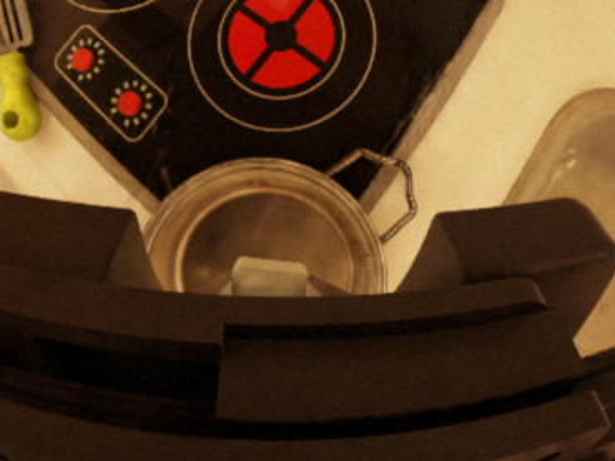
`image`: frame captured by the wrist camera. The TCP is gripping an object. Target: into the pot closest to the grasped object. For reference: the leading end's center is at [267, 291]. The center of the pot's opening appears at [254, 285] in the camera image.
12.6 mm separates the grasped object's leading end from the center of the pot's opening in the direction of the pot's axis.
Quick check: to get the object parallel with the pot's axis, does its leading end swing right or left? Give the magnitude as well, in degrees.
7° right
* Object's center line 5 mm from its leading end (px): [267, 294]
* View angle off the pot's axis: 14°
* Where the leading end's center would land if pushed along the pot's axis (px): [272, 285]
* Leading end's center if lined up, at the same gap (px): [249, 291]
